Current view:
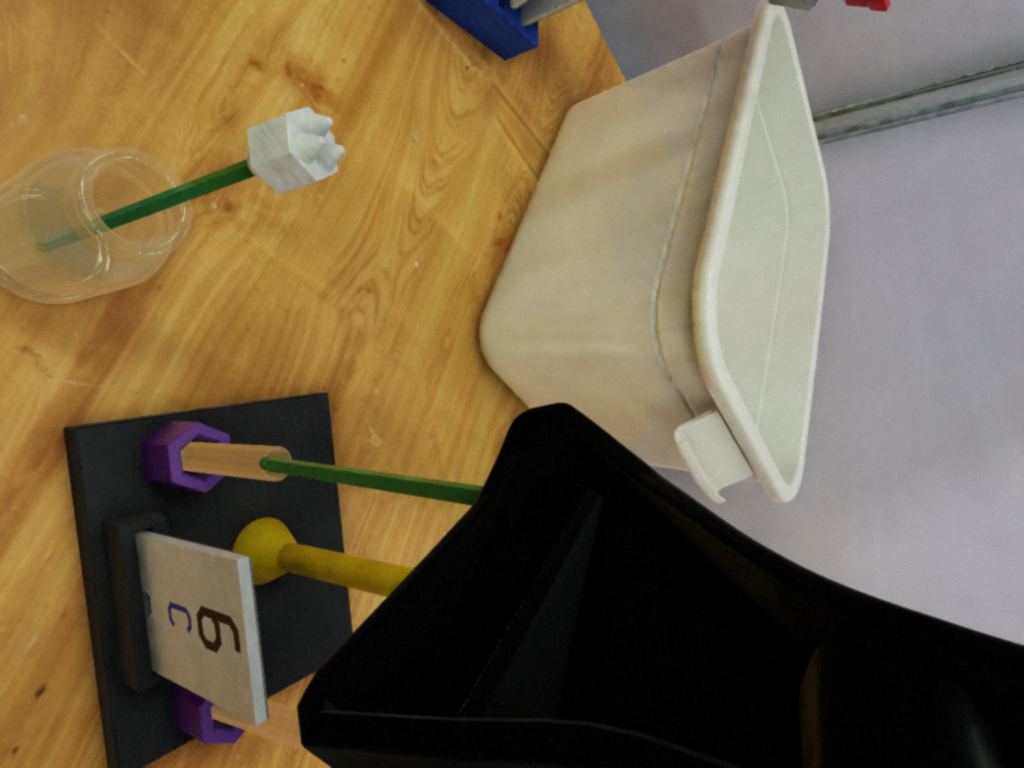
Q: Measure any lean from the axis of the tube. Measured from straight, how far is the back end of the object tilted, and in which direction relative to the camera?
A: 3°, toward the camera
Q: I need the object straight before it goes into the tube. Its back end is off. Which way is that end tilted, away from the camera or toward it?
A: Toward the camera.
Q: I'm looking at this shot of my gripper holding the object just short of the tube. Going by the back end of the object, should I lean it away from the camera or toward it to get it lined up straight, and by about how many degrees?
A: Away from the camera, 3°
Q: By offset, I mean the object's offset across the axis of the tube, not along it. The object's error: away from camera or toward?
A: Toward the camera.
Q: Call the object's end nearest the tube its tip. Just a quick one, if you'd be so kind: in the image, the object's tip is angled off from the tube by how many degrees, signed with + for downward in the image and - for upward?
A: -2°
